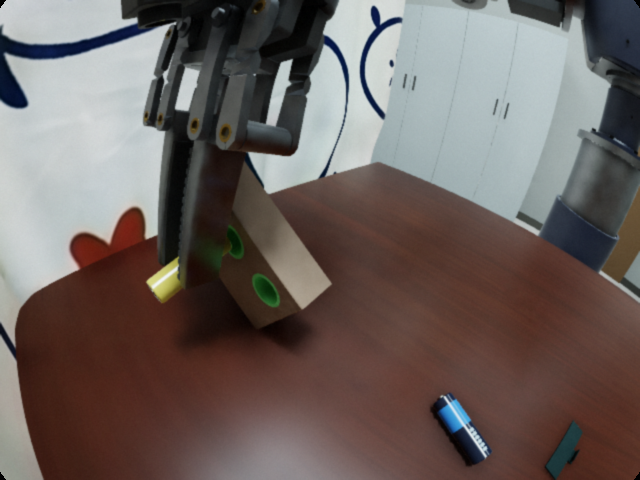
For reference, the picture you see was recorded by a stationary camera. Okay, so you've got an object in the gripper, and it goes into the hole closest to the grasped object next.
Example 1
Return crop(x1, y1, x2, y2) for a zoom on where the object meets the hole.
crop(130, 200, 260, 330)
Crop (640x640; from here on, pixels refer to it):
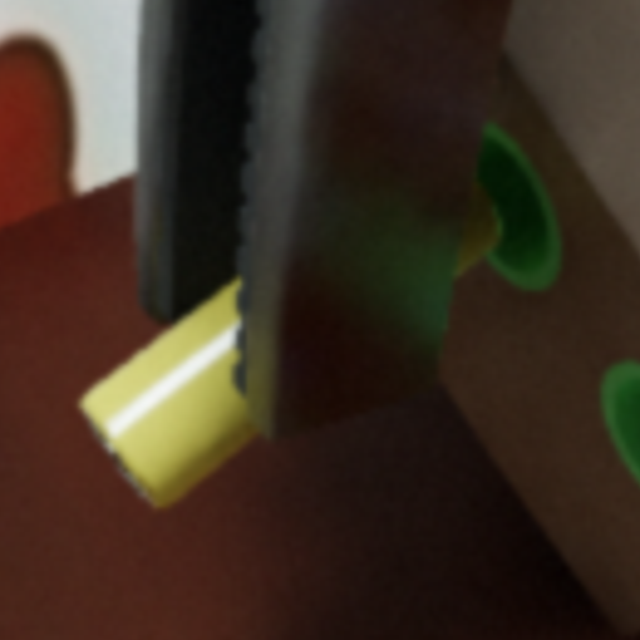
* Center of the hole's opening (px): (500, 204)
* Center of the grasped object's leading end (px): (472, 185)
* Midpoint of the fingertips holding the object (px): (283, 320)
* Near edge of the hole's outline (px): (534, 188)
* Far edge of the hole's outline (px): (469, 219)
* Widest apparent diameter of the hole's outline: 154 px
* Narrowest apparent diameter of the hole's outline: 71 px
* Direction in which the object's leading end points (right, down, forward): [0.59, -0.55, 0.59]
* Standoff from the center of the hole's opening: 1.7 mm
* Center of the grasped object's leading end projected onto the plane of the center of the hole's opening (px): (484, 179)
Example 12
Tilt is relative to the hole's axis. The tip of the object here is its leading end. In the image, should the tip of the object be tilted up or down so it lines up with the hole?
down
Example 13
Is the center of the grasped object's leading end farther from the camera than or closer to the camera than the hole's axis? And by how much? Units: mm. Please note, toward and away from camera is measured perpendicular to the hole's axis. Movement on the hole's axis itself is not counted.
0.8 mm farther
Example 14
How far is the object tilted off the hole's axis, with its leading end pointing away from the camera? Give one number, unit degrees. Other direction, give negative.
-6
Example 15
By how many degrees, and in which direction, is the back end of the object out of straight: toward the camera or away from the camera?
6°, away from the camera
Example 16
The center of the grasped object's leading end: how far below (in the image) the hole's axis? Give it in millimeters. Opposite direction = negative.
-3.3
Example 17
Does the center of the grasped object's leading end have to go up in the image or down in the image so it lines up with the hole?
Down
